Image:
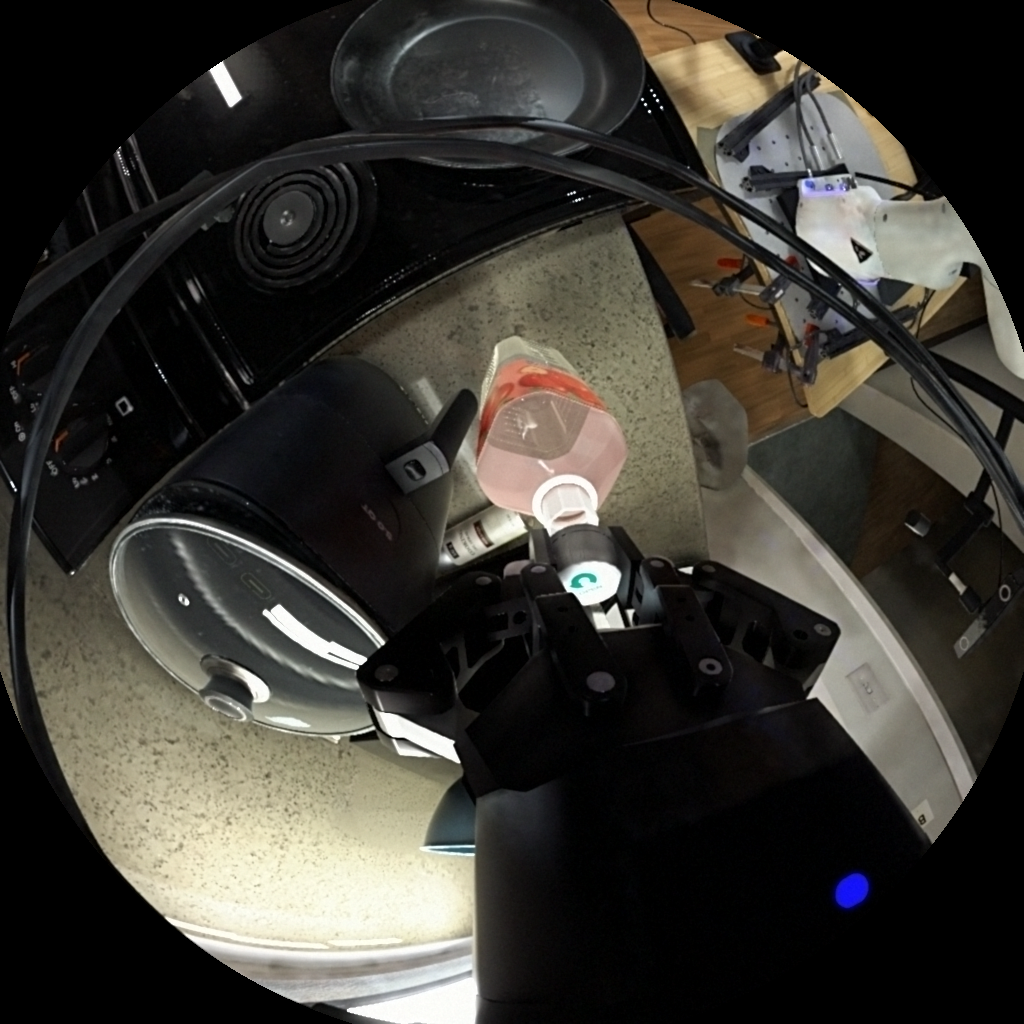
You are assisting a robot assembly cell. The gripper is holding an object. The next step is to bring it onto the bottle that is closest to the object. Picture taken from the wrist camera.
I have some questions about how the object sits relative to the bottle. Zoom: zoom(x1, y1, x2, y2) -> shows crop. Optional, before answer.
zoom(520, 480, 670, 630)
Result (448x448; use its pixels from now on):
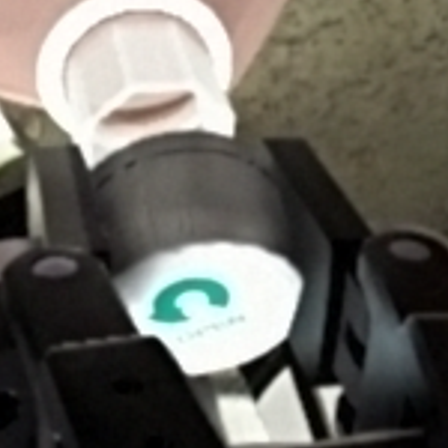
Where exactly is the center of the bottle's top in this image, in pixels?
(157,147)
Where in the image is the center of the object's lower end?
(175,206)
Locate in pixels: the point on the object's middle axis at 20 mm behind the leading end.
(195,311)
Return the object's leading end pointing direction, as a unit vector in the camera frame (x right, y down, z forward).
[-0.01, -0.65, 0.76]
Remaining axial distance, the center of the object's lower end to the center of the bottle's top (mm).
9 mm
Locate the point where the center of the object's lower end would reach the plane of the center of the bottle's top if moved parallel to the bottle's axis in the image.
(164,169)
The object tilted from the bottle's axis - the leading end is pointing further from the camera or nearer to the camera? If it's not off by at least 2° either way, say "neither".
Nearer
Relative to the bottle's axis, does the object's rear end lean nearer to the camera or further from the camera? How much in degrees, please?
Further, 4°
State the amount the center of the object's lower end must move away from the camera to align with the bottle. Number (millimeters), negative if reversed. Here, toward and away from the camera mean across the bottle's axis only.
-5
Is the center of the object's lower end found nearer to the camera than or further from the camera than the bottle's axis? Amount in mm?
Further, 5 mm
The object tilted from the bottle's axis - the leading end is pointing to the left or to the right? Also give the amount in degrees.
Right, 4°
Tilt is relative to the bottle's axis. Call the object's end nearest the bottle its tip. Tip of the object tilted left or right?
Right
